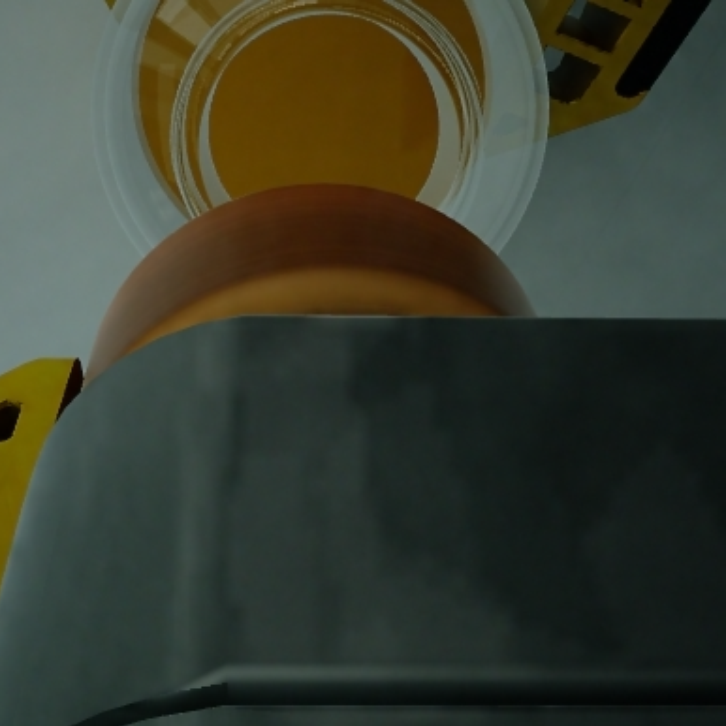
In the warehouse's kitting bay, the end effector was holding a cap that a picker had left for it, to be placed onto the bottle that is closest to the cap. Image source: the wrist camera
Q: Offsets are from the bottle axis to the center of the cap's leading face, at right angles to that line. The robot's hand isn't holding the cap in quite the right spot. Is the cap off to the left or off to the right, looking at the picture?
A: It's off to the left.

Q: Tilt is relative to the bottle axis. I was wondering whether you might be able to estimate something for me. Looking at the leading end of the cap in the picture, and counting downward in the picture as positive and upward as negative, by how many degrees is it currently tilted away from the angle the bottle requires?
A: -9°

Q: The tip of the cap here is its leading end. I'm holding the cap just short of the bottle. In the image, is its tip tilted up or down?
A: Up

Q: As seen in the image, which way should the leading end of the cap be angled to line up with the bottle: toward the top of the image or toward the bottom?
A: bottom

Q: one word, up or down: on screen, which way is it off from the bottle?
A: down

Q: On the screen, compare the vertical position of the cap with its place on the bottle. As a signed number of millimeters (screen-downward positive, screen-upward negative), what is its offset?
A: +24.8 mm

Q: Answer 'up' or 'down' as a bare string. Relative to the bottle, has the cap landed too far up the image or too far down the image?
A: down
